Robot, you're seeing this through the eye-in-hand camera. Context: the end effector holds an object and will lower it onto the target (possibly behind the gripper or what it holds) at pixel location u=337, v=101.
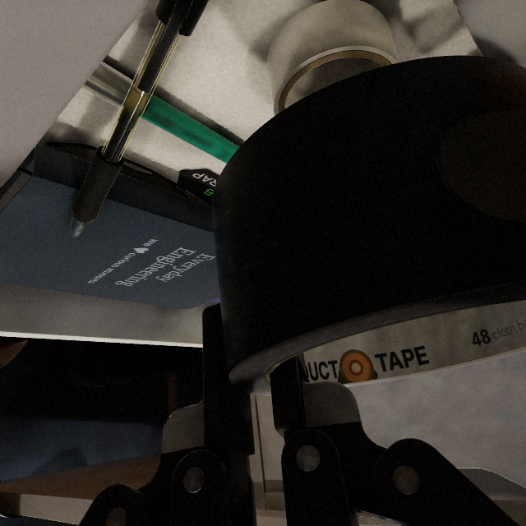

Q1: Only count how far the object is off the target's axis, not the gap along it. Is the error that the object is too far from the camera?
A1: No
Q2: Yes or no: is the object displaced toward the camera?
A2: Yes
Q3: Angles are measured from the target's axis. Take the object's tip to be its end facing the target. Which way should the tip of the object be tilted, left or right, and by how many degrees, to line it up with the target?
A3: Right, 3 degrees
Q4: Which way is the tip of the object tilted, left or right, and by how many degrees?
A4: Left, 3 degrees
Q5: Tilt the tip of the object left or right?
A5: Right
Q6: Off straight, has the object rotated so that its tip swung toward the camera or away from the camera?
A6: Away from the camera
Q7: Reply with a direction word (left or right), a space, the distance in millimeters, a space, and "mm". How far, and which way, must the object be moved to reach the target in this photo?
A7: left 4.3 mm
